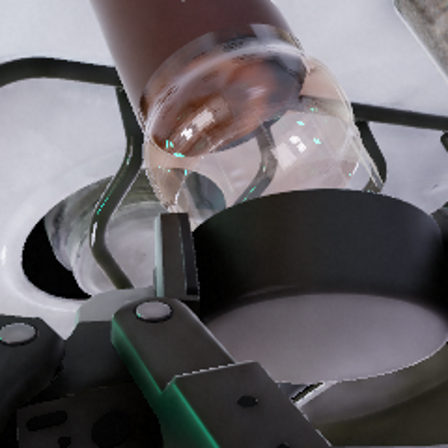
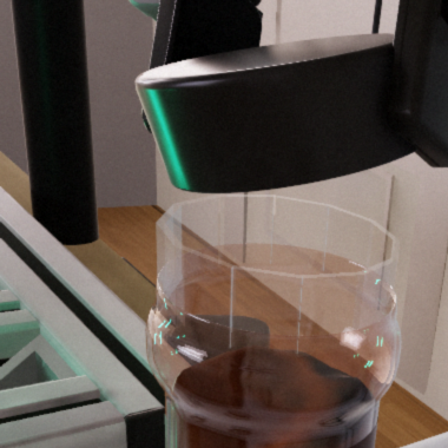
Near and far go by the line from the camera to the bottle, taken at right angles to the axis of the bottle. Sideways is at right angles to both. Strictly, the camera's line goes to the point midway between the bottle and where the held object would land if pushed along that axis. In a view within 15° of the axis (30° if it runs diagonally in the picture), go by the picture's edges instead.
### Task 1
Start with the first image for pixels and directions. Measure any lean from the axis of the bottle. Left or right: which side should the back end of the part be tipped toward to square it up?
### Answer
Right

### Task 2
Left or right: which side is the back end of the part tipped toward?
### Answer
Left

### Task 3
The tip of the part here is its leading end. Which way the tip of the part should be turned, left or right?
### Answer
It should be turned to the left.

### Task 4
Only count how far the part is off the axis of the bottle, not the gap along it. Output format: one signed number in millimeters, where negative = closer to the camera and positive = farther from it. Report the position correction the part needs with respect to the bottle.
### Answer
9.2

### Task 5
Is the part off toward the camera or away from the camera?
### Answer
toward the camera

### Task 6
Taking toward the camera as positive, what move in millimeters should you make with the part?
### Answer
-9.2 mm
